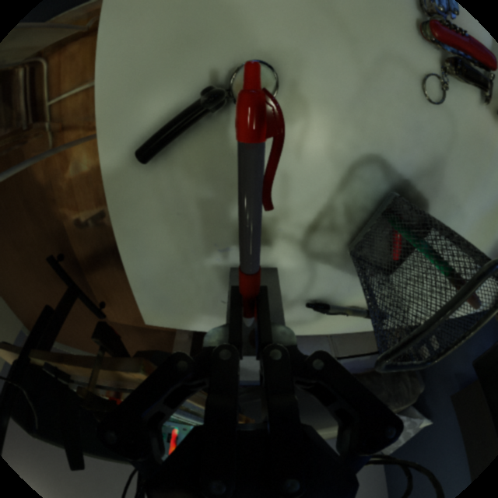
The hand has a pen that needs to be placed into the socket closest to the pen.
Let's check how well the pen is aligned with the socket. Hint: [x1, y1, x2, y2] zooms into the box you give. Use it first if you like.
[190, 260, 290, 360]
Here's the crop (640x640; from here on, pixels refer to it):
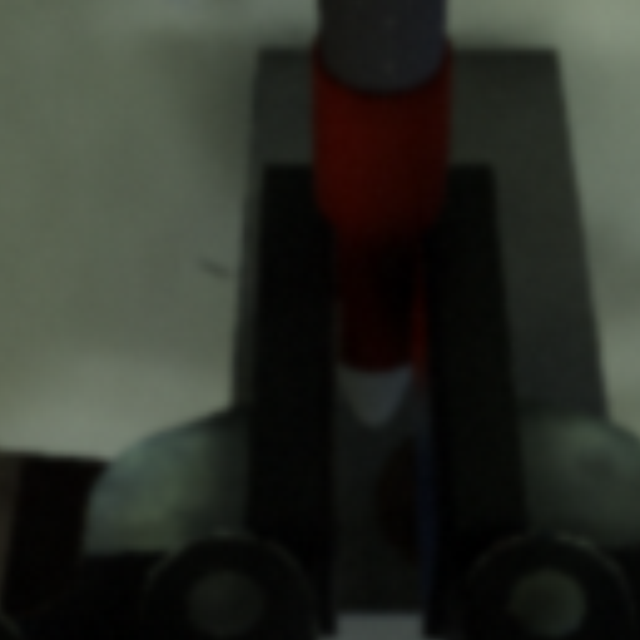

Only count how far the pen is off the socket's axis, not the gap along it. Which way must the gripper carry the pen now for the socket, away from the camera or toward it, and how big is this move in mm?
Toward the camera, 7.4 mm.

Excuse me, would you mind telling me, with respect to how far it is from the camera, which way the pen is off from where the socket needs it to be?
Too far from the camera

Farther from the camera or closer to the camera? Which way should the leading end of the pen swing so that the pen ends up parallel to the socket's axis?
Closer

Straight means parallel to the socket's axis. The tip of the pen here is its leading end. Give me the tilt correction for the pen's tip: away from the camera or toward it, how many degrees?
Toward the camera, 2°

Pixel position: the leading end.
(373, 409)

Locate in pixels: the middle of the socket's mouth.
(472, 499)

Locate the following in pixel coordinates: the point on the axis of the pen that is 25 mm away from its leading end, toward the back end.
(376, 272)

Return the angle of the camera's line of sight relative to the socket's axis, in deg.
30

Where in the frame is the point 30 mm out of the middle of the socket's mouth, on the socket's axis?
(494, 335)

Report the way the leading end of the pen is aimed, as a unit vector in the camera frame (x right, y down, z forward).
[-0.01, 0.76, 0.64]

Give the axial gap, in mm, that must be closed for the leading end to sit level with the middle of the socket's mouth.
5.0 mm

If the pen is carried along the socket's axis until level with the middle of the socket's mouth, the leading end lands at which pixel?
(373, 434)
